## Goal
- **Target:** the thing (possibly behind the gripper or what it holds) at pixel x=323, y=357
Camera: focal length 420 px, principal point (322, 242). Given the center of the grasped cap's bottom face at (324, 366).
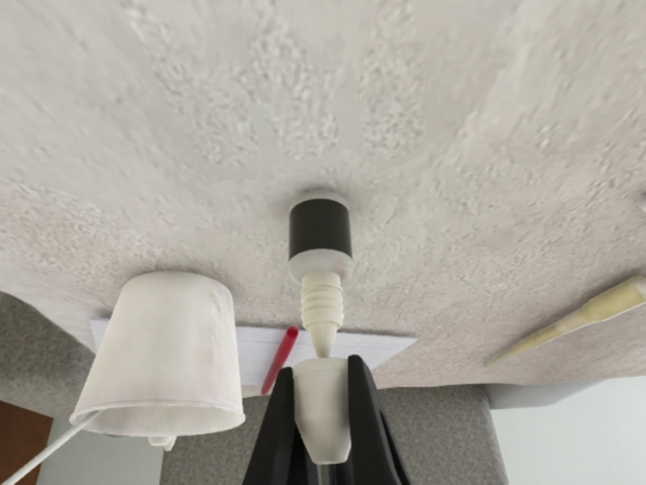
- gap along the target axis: 2.2 mm
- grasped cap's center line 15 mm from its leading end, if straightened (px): (328, 420)
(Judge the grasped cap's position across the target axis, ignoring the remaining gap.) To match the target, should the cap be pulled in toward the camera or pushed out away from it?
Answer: Pulled in
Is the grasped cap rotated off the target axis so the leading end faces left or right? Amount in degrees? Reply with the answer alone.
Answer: 0°
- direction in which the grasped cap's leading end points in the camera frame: [-0.05, -0.85, 0.53]
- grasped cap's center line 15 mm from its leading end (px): (327, 420)
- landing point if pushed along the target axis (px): (324, 359)
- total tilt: 1°
